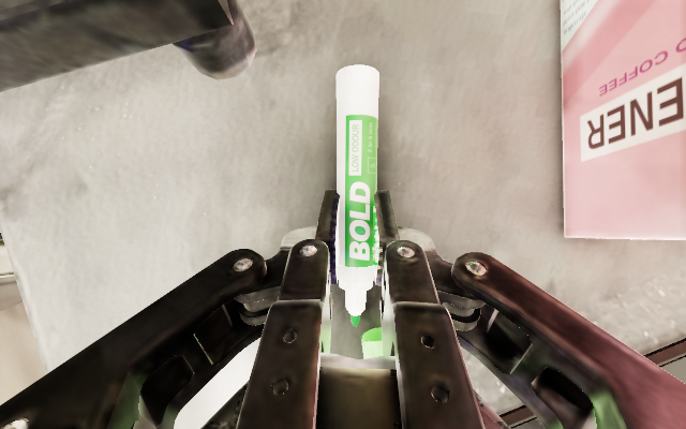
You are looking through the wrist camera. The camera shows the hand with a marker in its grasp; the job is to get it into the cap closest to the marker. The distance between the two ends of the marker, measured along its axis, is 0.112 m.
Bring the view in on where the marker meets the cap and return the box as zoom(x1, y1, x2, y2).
zoom(290, 220, 420, 350)
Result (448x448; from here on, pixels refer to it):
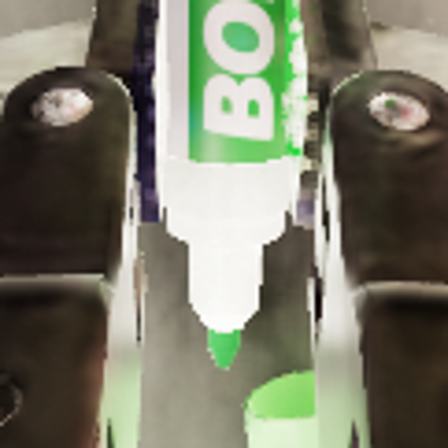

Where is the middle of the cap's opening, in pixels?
(300,394)

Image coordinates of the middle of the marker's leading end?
(224,365)

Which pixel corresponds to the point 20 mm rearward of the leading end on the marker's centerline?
(225,220)

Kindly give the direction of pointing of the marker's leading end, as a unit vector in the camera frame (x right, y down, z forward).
[0.00, 1.00, 0.08]

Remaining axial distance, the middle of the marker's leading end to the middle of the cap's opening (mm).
4.2 mm

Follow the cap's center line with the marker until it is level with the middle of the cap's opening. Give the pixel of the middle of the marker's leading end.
(230,397)

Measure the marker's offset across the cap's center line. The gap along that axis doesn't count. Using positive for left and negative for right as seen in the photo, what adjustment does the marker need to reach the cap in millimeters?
-9.1 mm

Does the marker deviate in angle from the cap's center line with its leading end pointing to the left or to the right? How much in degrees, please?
12.4° left

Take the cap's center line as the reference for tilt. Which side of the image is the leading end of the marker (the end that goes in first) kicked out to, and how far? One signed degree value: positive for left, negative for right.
12.4°

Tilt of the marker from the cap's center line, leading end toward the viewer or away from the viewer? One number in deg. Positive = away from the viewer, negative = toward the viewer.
8.6

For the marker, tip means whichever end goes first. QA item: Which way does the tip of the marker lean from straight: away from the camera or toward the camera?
The tip leans 8.6° away from the camera.
